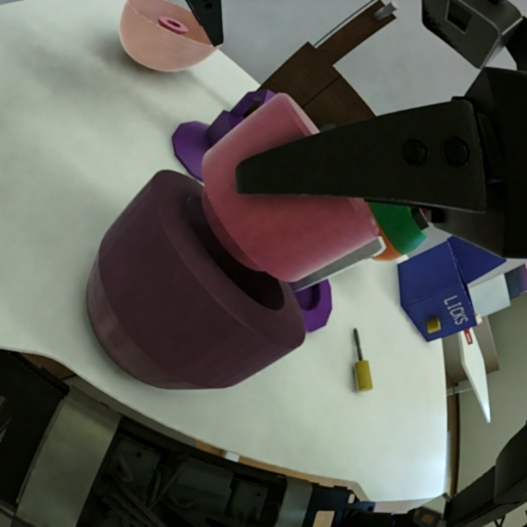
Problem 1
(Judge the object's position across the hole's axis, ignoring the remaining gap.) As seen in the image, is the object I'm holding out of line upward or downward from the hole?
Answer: upward
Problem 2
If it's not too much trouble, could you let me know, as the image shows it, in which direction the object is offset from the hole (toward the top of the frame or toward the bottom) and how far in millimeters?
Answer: Toward the top of the frame, 10 mm
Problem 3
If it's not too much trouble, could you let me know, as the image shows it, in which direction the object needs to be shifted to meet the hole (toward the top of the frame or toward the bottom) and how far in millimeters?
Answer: Toward the bottom of the frame, 10 mm
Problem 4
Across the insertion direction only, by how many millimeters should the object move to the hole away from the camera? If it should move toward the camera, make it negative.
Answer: +6 mm
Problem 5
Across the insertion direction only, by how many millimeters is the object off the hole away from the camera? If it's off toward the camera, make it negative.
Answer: -6 mm
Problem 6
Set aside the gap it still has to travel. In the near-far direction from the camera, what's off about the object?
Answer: It's too near the camera.
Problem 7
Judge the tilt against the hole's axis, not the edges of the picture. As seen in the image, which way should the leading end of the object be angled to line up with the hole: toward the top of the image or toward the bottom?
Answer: bottom
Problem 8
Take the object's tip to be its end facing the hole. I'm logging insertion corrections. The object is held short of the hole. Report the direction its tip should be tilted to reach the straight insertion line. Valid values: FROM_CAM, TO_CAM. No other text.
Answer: TO_CAM
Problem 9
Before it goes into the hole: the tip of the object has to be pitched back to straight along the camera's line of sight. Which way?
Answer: Toward the lens
